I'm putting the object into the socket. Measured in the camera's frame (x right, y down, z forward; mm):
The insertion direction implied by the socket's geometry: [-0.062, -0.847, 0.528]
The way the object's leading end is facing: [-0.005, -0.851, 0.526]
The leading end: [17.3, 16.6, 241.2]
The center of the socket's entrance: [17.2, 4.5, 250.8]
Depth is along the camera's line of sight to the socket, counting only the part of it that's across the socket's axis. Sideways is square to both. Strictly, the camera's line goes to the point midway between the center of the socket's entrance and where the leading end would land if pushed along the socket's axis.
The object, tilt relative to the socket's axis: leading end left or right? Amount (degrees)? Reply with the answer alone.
Right, 3 degrees
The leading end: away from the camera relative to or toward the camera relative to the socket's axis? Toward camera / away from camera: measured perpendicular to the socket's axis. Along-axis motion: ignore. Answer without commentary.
Toward
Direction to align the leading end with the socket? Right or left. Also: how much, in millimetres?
Right, 0.6 mm
